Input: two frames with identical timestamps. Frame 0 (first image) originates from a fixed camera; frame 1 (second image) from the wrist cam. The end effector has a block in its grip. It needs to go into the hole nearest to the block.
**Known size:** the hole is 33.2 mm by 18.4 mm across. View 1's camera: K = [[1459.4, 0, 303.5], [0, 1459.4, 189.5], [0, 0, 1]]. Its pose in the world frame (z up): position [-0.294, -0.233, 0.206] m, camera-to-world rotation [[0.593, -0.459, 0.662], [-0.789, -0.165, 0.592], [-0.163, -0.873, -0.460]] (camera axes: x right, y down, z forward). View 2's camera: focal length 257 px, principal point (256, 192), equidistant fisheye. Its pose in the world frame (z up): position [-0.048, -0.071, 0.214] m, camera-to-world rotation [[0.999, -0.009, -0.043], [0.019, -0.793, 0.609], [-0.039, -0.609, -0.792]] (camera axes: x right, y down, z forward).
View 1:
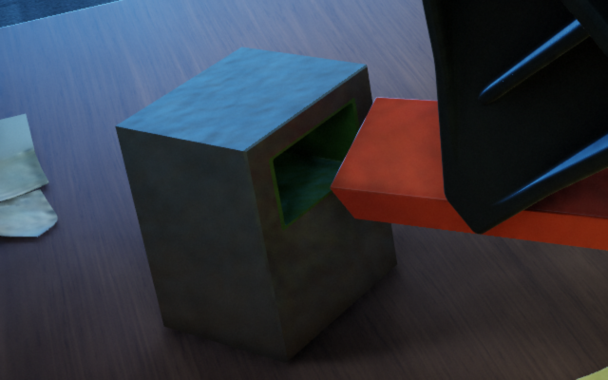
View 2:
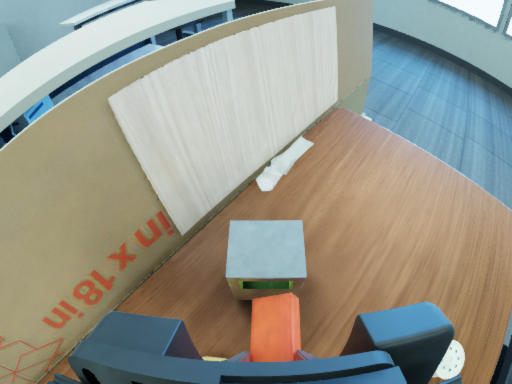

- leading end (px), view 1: (364, 157)
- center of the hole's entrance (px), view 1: (319, 162)
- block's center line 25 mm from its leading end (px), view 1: (448, 165)
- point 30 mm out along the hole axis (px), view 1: (420, 182)
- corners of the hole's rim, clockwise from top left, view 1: (272, 159), (352, 102), (362, 166), (285, 226)
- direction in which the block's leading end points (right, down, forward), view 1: [-0.76, -0.09, 0.64]
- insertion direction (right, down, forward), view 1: [-0.79, -0.16, 0.59]
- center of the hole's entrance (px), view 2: (266, 285)
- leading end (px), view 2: (275, 298)
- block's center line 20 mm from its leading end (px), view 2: (275, 327)
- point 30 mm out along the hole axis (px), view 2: (265, 328)
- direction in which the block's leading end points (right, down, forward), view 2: [0.03, -0.73, 0.68]
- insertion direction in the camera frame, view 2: [0.02, -0.79, 0.61]
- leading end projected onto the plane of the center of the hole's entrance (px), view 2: (275, 285)
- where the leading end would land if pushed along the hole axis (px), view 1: (334, 151)

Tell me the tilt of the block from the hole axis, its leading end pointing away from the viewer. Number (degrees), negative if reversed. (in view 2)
5

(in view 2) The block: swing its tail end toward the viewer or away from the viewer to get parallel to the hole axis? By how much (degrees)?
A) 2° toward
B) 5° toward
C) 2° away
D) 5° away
D

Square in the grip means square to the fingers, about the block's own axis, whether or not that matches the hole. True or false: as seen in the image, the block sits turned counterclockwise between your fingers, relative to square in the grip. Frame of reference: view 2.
True

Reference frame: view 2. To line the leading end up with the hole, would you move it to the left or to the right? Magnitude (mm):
left, 6.4 mm

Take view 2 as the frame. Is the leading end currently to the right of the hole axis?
yes

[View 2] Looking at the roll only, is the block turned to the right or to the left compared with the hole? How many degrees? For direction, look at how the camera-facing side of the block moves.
left, 28°

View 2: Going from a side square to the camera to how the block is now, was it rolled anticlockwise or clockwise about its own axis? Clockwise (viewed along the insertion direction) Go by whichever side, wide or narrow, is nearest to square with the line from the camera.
anticlockwise

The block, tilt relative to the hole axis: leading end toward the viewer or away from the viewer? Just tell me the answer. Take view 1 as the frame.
away

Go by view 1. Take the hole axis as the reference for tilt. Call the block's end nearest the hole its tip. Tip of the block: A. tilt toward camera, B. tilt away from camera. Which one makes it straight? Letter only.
A

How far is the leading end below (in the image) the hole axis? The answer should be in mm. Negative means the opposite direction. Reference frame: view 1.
-3.5

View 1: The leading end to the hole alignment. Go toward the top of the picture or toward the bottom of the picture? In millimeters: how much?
down, 3.5 mm
